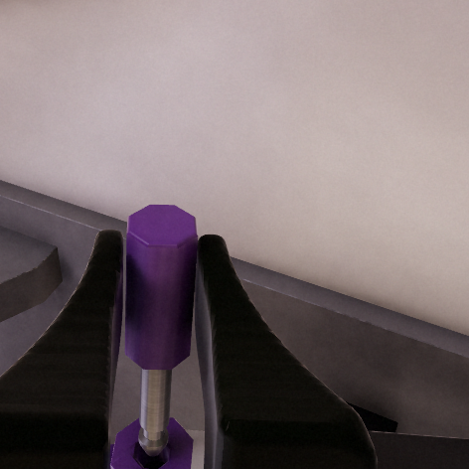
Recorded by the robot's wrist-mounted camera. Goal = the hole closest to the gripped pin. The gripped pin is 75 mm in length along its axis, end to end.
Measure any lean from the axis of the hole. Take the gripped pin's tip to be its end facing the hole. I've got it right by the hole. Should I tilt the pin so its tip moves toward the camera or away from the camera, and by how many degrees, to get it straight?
Tip away from the camera, 2°
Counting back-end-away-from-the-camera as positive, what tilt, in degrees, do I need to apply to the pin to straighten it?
-2 degrees
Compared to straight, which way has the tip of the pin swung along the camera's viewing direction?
Toward the camera
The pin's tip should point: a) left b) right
b
